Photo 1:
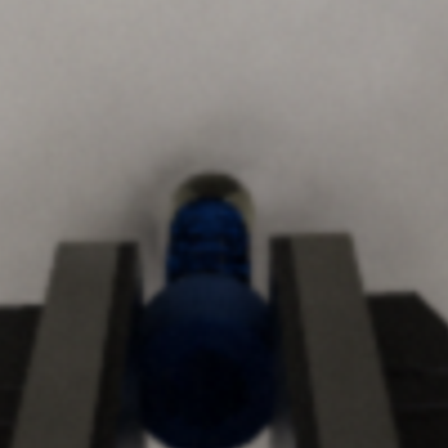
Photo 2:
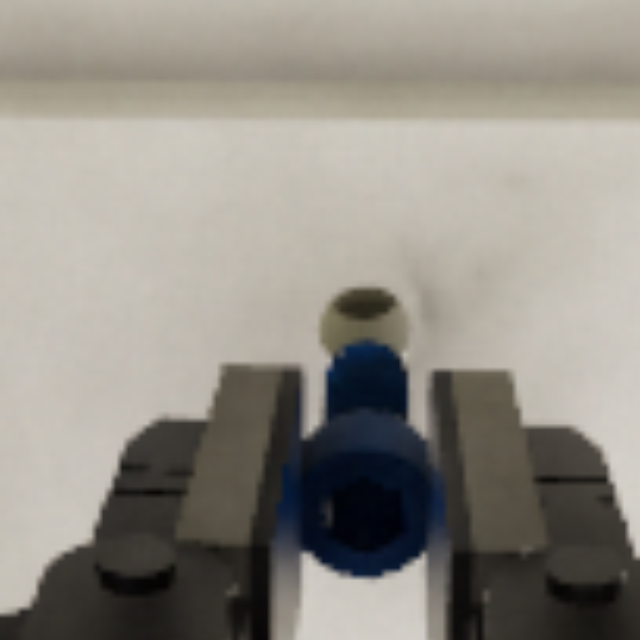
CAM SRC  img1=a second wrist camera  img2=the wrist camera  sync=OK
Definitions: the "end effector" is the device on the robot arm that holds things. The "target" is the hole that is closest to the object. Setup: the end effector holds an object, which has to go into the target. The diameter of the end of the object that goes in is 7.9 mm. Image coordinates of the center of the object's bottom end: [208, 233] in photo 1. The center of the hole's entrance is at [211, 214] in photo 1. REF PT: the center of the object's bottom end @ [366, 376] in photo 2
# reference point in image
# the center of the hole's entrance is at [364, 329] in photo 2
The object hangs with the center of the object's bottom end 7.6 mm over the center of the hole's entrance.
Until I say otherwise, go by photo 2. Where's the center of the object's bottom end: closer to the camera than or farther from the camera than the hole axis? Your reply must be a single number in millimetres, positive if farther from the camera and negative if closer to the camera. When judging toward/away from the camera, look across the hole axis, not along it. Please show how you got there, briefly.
Photo 2: leading end at [366, 376], hole at [364, 329]
Photo 1: leading end at [208, 233], hole at [211, 214]
Let g be the gap along the axis, d the offset away from photo 2's camera, and s the offset to the right in photo 2
s ≈ 0.0 mm
In photo 2 it looks 4.5 mm out along the axis: 0.39 g + 0.92 d = 4.5
In photo 1 it looks 1.8 mm out along the axis: 0.43 g - 0.9 d + 0.1 s = 1.8
Solving: g = 7.6 mm, d = 1.7 mm
Answer: 1.7
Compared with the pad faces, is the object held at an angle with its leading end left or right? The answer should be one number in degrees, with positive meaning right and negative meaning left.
-1
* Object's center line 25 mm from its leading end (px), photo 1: [206, 370]
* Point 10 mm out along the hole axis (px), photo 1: [208, 259]
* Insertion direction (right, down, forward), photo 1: [-0.03, -0.20, 0.98]
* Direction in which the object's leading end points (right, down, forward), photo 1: [-0.05, -0.19, 0.98]
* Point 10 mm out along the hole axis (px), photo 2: [366, 370]
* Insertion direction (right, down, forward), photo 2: [-0.02, -0.24, 0.97]
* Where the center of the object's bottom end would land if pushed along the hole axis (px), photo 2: [365, 344]
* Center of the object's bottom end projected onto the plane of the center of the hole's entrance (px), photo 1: [210, 199]
